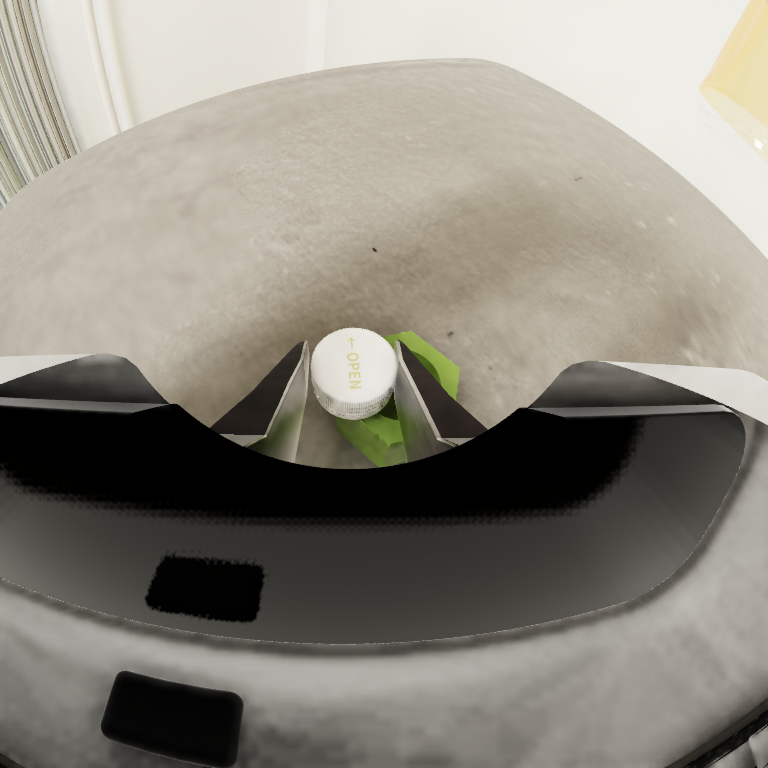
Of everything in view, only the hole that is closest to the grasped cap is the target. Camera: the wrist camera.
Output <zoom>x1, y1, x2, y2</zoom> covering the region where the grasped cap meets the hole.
<zoom>180, 240, 510, 570</zoom>
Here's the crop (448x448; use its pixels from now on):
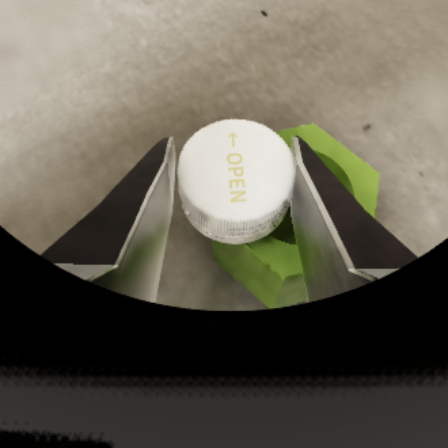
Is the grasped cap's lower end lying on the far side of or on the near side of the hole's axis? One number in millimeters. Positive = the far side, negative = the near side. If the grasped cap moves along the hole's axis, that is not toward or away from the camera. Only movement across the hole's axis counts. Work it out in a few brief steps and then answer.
Lower end at (235, 193), hole at (300, 194)
Gap along the axis ≈ 2.3 mm
Pushed straight in, it lands at (234, 197)
Its miss has a component of 16.1 px to the near side
Scale that way ≈ 3.15 px/mm
Offset = 16.1 / 3.15 = 5.1 mm
So: -5.1
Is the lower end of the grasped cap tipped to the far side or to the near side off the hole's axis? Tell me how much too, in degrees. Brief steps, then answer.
Lower end at (235, 193)
10 mm back along its center line: (236, 175)
If it were straight, that would be at (236, 175)
The difference has a component of 0.5 px to the near side
At about 3.38 px/mm, that's 0.5 / 3.38 = 0.1 mm
Its back end leans asin(0.1 / 10) = 1° that way, so its lower end points to the far side
So: 1 degree to the far side
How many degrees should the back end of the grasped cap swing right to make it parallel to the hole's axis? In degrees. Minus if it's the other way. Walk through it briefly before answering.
Lower end at (235, 193)
10 mm back along its center line: (236, 175)
If it were straight, that would be at (236, 175)
The difference has a component of 0.3 px left
At about 3.87 px/mm, that's 0.3 / 3.87 = 0.1 mm
Its back end leans asin(0.1 / 10) = 1° that way, so its lower end points right
So: 1
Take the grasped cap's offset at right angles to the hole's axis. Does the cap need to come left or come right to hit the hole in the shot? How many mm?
Right, 17.8 mm
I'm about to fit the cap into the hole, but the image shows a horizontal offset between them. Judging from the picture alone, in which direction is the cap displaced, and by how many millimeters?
Left, 17.8 mm.
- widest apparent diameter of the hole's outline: 110 px
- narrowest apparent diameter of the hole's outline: 96 px
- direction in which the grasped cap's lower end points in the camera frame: [-0.10, 0.45, 0.89]
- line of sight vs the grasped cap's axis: 27 degrees
